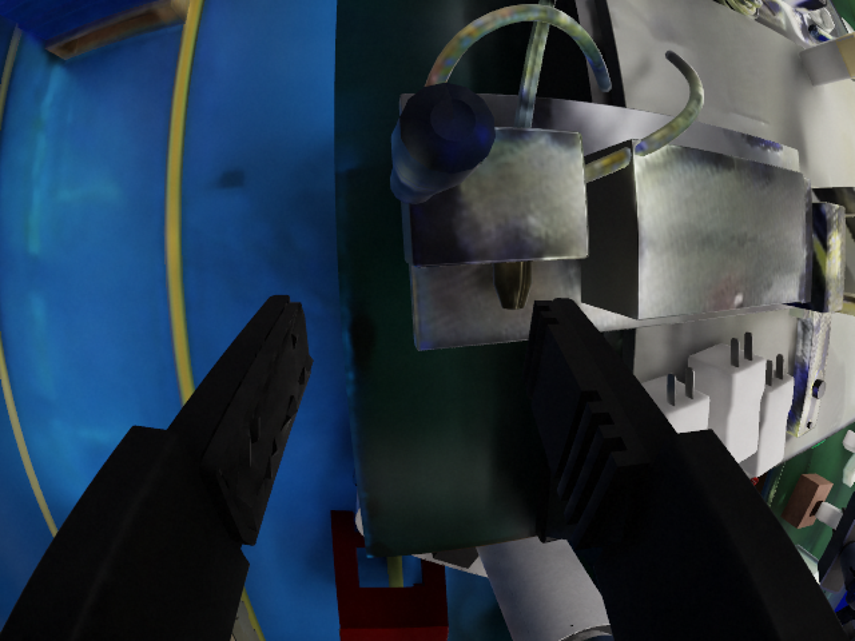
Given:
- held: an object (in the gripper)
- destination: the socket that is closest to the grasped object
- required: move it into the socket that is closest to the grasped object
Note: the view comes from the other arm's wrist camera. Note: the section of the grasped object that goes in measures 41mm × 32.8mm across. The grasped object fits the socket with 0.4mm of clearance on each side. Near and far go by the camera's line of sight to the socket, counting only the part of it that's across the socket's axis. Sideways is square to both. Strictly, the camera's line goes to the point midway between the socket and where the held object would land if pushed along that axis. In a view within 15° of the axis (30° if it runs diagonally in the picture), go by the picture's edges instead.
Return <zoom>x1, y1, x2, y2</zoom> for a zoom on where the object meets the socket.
<zoom>715, 410, 855, 550</zoom>
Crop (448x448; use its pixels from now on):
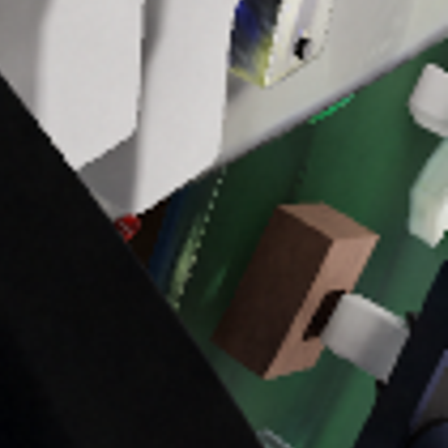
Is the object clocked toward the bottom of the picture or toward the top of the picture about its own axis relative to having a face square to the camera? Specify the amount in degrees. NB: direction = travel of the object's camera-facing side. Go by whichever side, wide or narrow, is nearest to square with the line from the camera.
Unclear from this view: probably between 1.0° up and 28.0° down. A closer look or another angle would help.
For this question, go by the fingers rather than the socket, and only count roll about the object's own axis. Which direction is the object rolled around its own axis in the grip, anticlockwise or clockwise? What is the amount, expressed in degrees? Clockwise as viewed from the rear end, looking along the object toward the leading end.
Can't tell exactly from this view: probably between 13.0° clockwise and 16.0° anticlockwise. A closer look or another angle would help.
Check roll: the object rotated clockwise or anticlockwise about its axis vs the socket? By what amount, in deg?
Can't tell exactly from this view: probably between 22.0° clockwise and 7.0° anticlockwise. A closer look or another angle would help.
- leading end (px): x=338, y=318
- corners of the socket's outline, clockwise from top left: x=324, y=292, x=348, y=288, x=323, y=336, x=298, y=342
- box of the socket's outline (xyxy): [298, 288, 348, 342]
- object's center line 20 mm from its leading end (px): x=362, y=331
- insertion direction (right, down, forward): [-0.13, -0.18, 0.98]
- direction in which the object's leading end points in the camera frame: [-0.18, -0.15, 0.97]
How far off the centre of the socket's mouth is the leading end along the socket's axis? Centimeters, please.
Unclear at this size: about 0.00 to 8.90 cm. A closer look would help.
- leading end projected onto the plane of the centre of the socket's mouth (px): x=328, y=311
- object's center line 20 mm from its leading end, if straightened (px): x=361, y=333
